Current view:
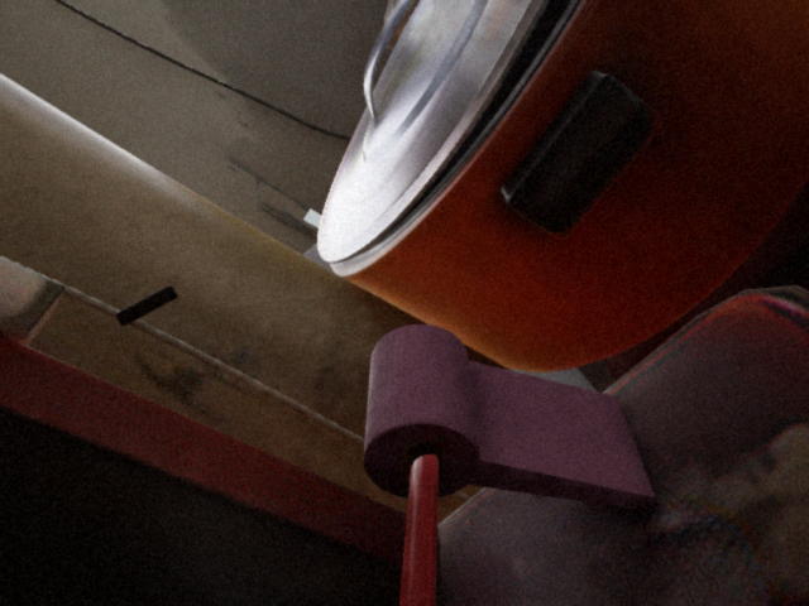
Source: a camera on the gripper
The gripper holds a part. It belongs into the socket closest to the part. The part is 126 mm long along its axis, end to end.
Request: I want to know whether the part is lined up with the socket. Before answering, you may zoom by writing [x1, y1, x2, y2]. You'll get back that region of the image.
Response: [220, 286, 540, 606]
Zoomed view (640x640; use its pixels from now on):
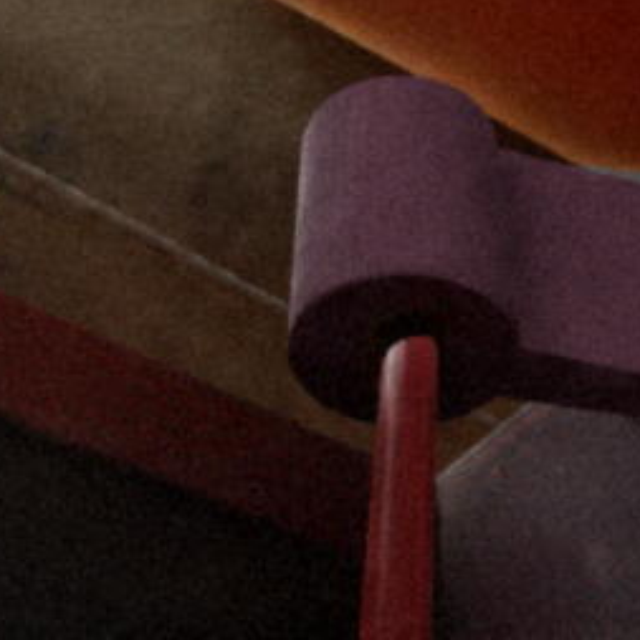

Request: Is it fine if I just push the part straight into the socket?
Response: No. Swing the part's rear end 4° right and 7° toward the camera, pivoting on its leading end. Move the part 11 mm away from the camera. Then push it straight in.
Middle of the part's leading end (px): (408, 358)
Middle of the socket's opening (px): (403, 355)
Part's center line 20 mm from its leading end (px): (402, 501)
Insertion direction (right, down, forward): [0.01, -0.58, 0.81]
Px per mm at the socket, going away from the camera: 4.6
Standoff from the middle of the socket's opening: 9 mm
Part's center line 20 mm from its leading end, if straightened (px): (412, 491)
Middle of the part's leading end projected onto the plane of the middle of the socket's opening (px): (407, 304)
